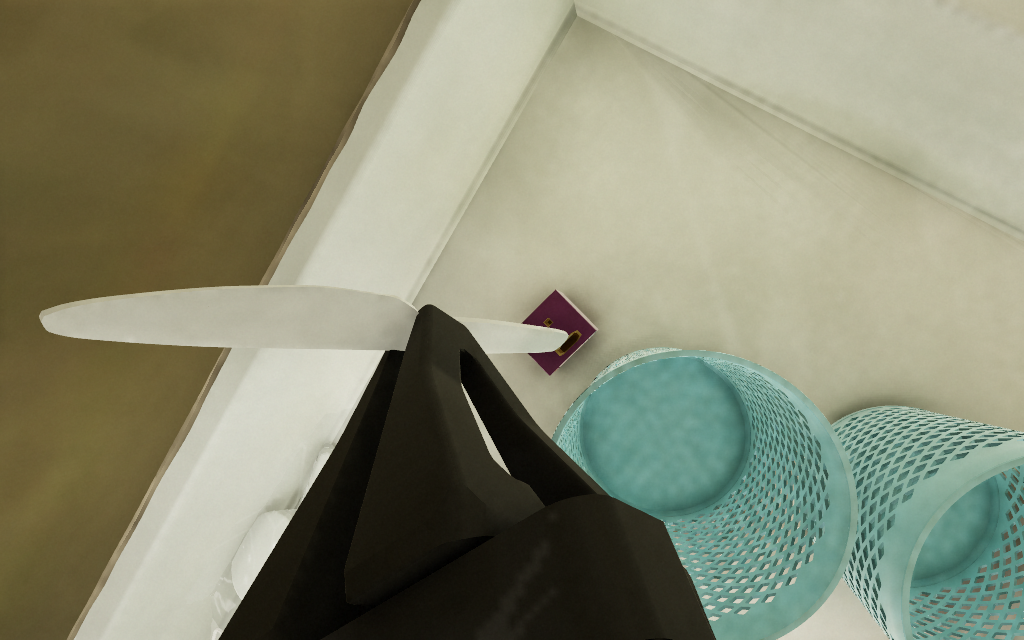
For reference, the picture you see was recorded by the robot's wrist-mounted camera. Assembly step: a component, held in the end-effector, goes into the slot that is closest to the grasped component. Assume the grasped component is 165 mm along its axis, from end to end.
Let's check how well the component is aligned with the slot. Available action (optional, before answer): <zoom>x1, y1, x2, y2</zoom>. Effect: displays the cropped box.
<zoom>510, 290, 610, 390</zoom>
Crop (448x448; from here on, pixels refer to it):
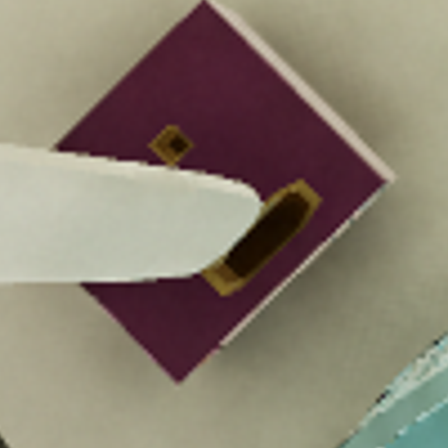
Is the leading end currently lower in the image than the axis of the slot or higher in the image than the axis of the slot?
Higher
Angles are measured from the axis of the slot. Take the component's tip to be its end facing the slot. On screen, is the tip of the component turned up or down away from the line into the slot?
down
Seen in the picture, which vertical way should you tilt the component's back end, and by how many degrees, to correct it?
Down, 3.7°
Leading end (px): (231, 231)
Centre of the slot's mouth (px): (261, 237)
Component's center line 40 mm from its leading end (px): (9, 214)
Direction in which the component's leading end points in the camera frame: [0.48, 0.07, 0.88]
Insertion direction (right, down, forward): [0.18, 0.00, 0.98]
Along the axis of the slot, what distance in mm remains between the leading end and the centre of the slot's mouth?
Hard to tell from nearly end-on: about 16 to 42 mm. A look from the side would help.
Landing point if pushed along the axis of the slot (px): (264, 218)
